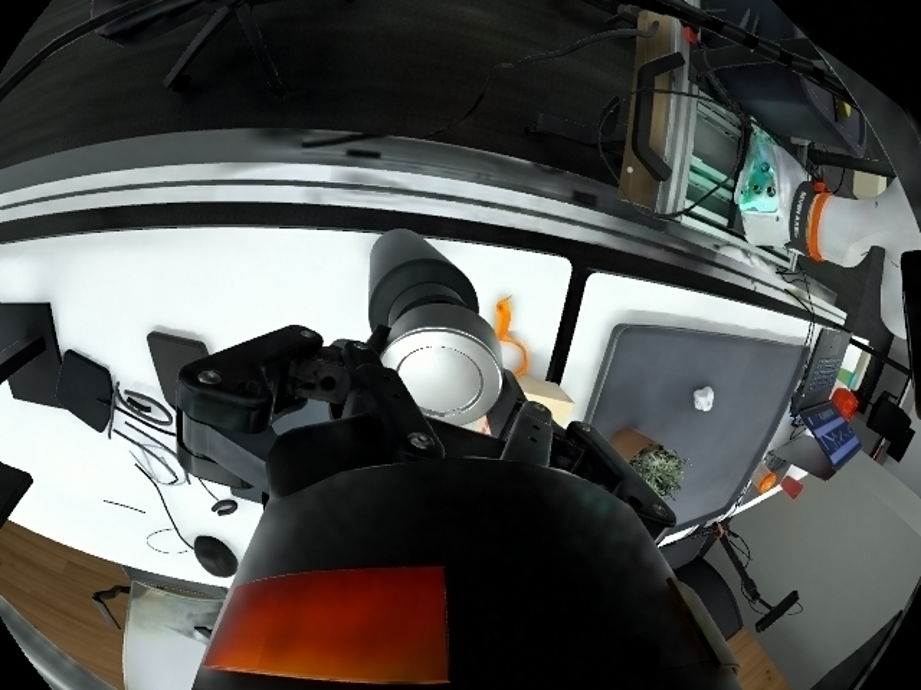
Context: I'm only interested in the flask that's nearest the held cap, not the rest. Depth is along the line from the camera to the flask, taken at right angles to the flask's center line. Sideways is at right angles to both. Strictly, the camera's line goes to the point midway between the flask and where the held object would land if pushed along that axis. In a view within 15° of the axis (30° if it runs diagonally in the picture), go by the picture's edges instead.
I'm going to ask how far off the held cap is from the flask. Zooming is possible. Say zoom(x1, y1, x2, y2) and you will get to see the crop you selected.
zoom(370, 230, 560, 420)
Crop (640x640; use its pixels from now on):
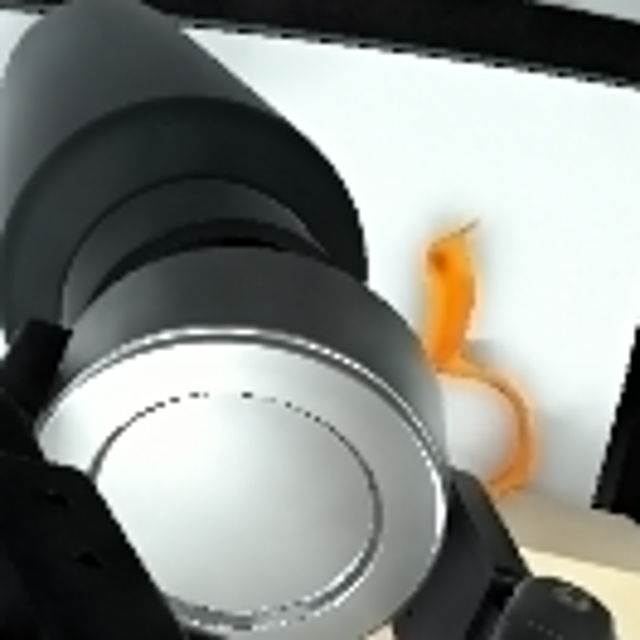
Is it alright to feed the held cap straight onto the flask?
Not yet. Tilt the held cap's back end 18° right and 4° to the near side, pivoting on its leading end. Then guide it straight on.
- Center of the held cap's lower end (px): (245, 422)
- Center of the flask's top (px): (221, 366)
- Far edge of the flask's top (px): (276, 489)
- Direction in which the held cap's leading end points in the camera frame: [0.04, -0.54, 0.84]
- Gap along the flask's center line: 22.0 mm
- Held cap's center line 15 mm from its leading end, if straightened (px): (266, 469)
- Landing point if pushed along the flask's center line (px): (220, 365)
